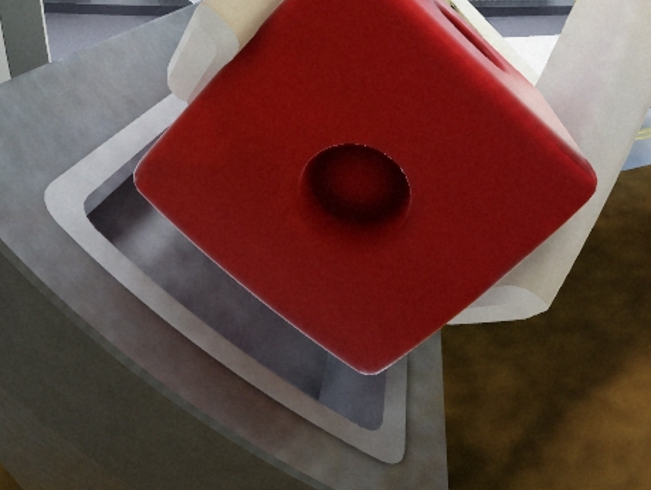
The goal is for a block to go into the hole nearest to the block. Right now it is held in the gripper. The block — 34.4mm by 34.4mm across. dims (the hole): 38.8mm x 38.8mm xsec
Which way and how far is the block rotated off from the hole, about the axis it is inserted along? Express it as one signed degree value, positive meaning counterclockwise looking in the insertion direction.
-1.7°
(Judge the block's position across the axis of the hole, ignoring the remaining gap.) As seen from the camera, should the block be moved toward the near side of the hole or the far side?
near
